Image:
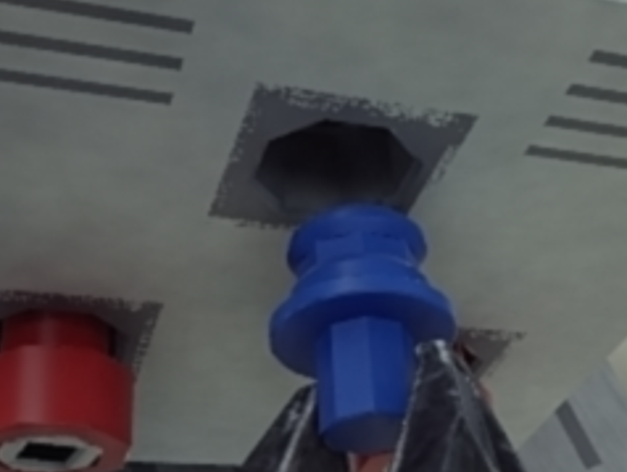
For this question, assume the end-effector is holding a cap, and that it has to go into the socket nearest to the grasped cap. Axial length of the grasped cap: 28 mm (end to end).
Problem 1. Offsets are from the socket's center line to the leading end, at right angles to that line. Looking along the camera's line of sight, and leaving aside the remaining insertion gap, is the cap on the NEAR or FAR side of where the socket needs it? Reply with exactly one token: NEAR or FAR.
FAR

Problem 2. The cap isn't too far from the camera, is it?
Yes, it is.

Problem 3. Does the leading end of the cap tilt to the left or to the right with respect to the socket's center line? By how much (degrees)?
1 degree right

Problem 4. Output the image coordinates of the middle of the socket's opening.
(334, 172)

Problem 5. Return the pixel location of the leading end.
(355, 236)

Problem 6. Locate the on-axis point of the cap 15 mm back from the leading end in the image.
(363, 337)

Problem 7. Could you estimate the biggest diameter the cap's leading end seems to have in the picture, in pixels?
132

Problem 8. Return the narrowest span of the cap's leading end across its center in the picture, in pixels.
74

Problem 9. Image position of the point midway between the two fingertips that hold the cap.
(375, 373)

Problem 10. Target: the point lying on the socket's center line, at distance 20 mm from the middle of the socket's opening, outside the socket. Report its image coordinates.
(345, 311)

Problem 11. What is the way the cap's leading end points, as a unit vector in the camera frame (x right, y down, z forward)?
[-0.10, -0.82, 0.56]

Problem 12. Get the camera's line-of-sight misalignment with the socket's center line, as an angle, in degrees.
54

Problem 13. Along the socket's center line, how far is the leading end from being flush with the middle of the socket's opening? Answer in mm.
3.9 mm

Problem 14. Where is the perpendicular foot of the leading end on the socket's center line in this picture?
(336, 198)

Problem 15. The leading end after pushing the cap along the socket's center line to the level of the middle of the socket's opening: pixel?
(353, 211)

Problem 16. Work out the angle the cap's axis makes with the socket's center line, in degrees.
1
